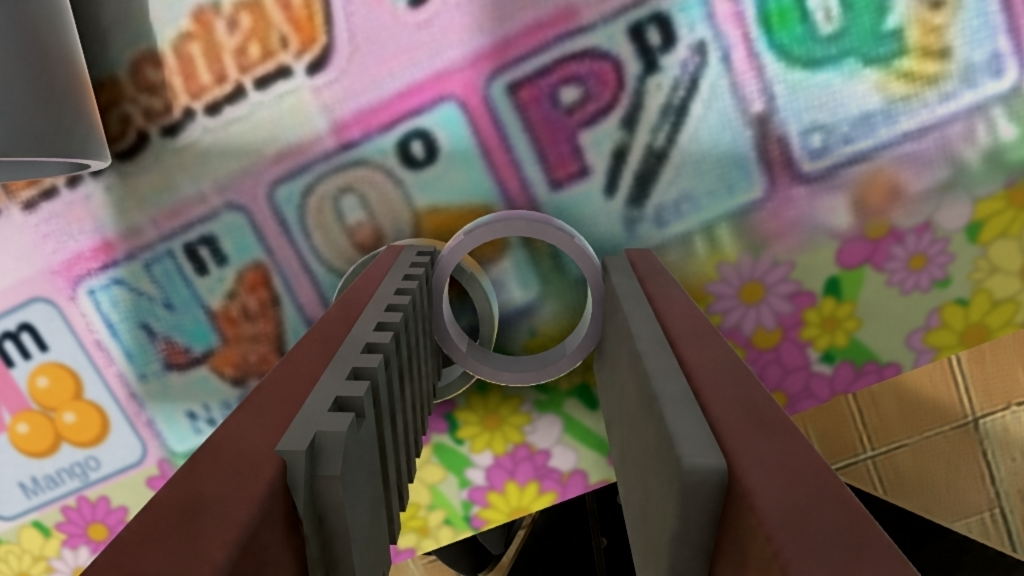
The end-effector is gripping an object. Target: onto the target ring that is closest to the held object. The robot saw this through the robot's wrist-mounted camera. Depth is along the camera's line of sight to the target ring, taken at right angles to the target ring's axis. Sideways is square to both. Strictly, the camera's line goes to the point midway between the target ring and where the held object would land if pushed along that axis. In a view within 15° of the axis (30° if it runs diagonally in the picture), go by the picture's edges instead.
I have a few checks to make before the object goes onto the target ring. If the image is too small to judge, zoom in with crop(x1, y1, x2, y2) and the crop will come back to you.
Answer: crop(270, 0, 830, 560)
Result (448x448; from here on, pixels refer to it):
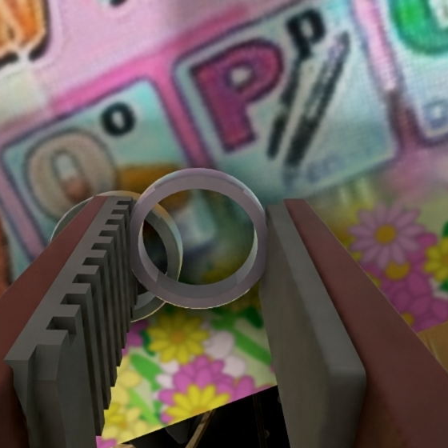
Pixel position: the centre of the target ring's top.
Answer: (113, 262)
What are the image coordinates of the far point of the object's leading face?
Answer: (168, 289)
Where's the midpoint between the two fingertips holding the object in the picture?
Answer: (198, 249)
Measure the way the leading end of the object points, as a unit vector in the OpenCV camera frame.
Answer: [0.03, -0.36, 0.93]
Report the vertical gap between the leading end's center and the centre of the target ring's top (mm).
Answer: 2.1
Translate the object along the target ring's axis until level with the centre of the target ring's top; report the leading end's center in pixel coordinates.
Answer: (198, 233)
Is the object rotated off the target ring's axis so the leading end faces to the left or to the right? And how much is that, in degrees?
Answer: 4 degrees left
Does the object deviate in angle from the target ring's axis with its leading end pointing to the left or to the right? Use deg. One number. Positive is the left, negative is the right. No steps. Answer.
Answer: +4
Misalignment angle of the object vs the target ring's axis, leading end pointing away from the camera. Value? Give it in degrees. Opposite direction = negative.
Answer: -8
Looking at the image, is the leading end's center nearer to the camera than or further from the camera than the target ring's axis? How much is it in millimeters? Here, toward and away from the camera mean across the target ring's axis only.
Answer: 11.8 mm nearer
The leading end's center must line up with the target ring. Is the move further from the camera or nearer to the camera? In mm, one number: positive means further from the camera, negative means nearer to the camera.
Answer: +11.8
